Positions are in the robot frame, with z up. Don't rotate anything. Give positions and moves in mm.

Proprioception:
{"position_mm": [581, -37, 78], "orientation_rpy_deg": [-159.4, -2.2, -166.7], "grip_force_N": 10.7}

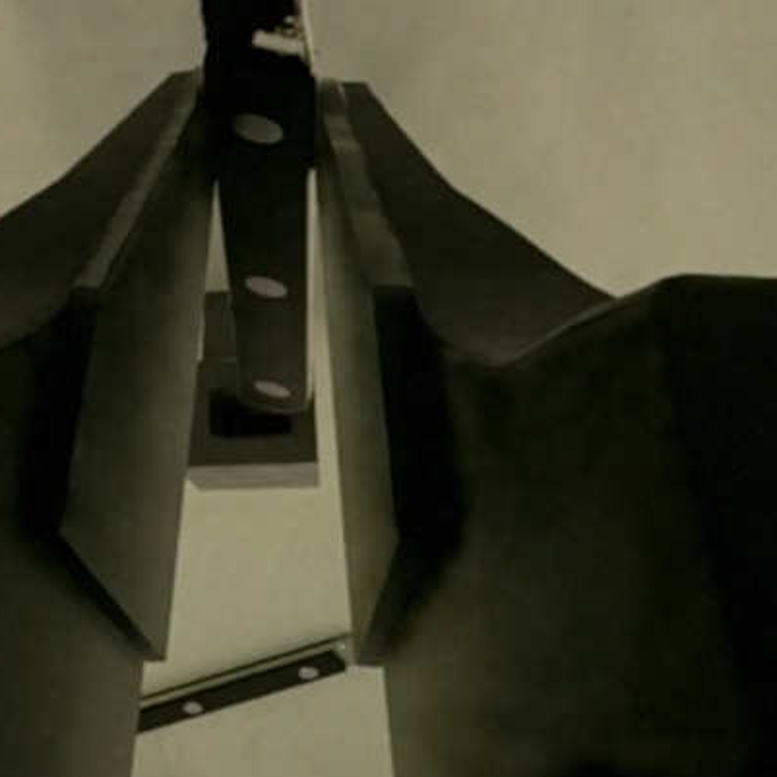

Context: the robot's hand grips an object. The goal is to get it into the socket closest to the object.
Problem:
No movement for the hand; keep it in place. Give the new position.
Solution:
[581, -37, 78]
